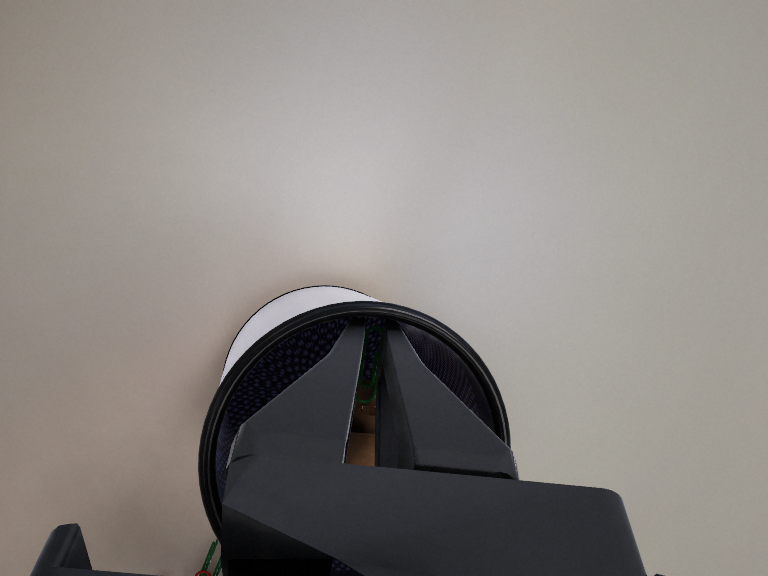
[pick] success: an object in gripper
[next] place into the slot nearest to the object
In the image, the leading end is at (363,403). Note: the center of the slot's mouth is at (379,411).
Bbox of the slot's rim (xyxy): [361, 405, 398, 417]
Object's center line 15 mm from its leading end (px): (368,362)
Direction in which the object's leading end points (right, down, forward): [-0.12, 0.91, 0.40]
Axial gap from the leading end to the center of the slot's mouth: 2.4 mm
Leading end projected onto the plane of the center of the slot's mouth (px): (362,409)
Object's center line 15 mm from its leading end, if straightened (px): (367,361)

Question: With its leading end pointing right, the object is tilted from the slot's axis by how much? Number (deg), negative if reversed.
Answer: -1

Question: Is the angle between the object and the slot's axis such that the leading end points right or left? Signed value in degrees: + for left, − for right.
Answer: 1

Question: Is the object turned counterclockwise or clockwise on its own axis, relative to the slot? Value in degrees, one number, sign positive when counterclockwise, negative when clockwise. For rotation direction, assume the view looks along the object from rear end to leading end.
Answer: 4

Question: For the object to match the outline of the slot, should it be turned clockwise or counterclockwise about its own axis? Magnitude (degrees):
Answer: Clockwise, 4°
